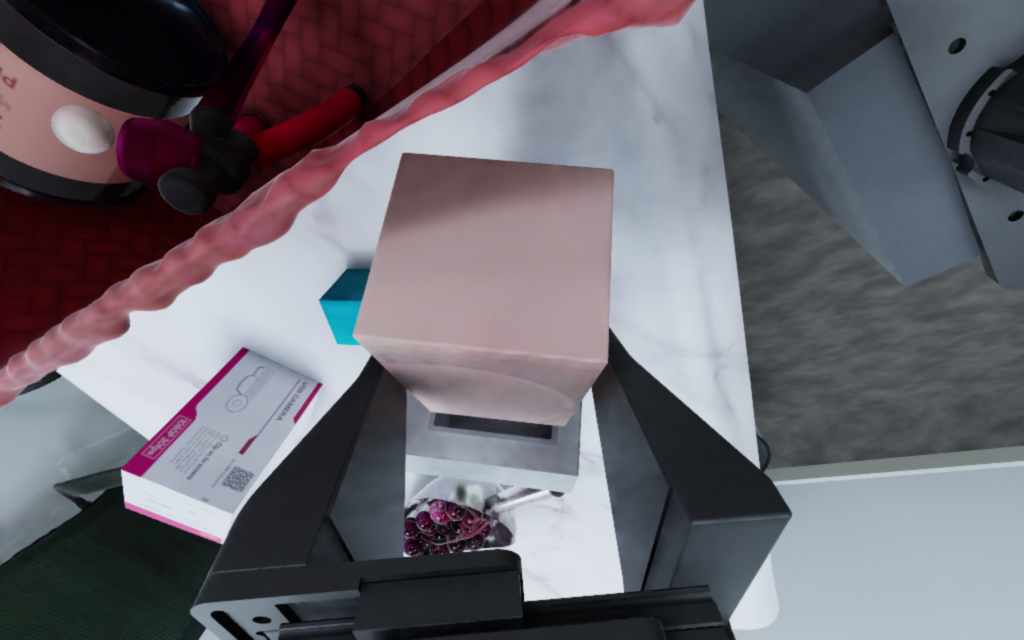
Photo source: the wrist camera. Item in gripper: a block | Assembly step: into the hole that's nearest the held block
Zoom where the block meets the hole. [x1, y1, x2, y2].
[250, 150, 660, 560]
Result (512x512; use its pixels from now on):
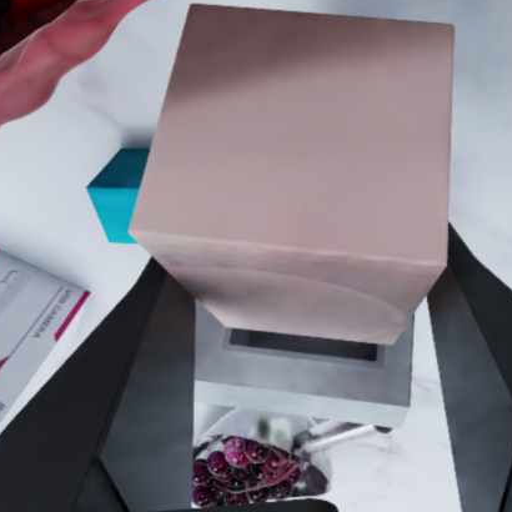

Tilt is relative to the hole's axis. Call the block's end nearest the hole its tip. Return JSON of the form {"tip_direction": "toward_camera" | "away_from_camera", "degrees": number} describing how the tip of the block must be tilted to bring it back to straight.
{"tip_direction": "toward_camera", "degrees": 9.3}

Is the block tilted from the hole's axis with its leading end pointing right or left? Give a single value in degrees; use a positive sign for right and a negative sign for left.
-0.5

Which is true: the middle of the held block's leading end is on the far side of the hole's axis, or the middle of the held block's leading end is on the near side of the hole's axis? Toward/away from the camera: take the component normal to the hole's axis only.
near side

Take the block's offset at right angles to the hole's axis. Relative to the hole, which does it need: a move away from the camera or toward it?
away

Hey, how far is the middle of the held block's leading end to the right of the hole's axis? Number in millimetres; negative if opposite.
+4.0

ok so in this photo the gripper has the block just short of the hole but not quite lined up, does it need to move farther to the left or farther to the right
farther to the left

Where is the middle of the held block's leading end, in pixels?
[317, 260]

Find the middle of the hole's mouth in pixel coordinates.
[311, 287]

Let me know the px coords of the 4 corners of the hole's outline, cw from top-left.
[256, 224], [387, 236], [376, 361], [228, 344]

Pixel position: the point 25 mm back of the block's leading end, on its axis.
[315, 238]

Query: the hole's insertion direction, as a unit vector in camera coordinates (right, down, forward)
[0.04, 0.52, 0.85]

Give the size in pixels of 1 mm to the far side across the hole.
2.1

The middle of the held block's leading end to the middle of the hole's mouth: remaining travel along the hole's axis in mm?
36.8 mm

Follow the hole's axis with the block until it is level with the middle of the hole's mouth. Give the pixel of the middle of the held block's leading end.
[322, 297]

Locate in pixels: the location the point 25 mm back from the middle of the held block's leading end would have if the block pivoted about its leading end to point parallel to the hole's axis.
[313, 227]

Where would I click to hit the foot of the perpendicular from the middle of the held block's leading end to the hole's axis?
[305, 249]
